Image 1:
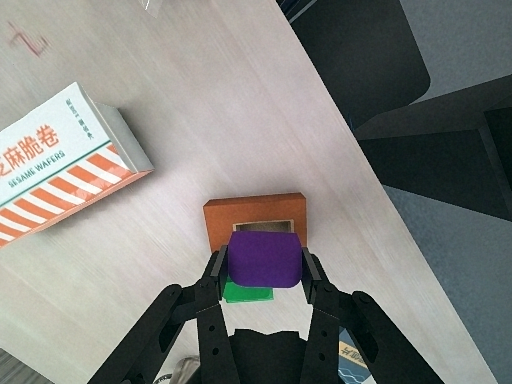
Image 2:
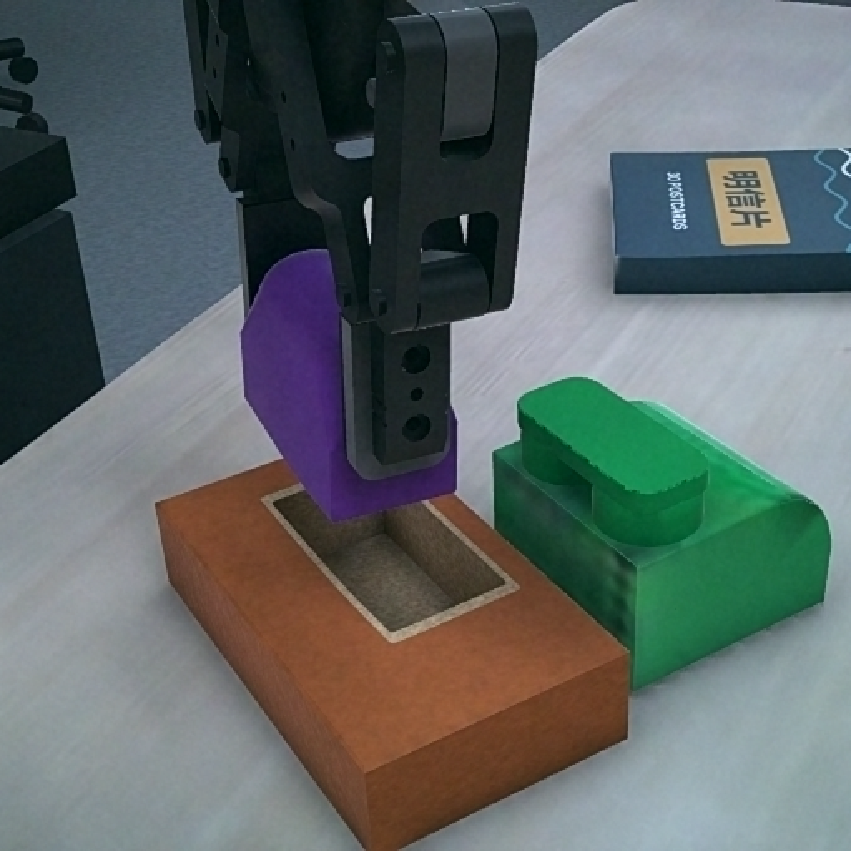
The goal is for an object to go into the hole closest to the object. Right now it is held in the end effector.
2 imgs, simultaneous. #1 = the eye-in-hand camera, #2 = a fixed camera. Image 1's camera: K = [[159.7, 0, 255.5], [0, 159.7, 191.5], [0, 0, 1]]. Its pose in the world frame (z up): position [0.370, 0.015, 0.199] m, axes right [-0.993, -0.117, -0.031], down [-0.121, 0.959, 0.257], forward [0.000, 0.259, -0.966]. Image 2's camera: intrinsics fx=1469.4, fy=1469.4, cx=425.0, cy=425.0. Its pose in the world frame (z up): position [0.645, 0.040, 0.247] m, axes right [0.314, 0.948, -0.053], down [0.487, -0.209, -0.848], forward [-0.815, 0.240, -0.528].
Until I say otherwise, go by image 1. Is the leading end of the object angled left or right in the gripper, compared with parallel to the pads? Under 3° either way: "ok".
ok

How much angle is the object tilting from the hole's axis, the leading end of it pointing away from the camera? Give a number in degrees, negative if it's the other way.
-4

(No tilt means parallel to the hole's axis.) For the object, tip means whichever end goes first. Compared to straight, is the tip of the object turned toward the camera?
Yes

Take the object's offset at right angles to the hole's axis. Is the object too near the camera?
Yes

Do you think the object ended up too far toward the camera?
Yes

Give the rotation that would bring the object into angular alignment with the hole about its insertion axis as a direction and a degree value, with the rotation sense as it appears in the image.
anticlockwise 6 deg

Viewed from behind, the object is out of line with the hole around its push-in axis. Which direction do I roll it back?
Counterclockwise
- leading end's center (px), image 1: (264, 244)
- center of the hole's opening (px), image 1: (264, 235)
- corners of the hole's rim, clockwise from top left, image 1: (235, 224), (290, 220), (291, 245), (238, 249)
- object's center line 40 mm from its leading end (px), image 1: (265, 278)
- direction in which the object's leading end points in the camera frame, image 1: [0.03, -0.32, 0.95]
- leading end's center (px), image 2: (343, 445)
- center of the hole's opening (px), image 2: (382, 541)
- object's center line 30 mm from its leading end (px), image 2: (341, 332)
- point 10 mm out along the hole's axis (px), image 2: (380, 508)
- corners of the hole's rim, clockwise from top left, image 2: (268, 502), (378, 462), (508, 584), (388, 634)
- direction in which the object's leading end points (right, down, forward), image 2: [-0.01, 0.86, 0.51]
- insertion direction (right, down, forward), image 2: [0.05, 0.85, 0.53]
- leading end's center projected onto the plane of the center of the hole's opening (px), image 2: (354, 551)
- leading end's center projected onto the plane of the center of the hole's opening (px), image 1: (263, 229)

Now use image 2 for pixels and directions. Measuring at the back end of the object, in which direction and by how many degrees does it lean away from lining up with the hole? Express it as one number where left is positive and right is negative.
-4°

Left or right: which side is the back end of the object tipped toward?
Right
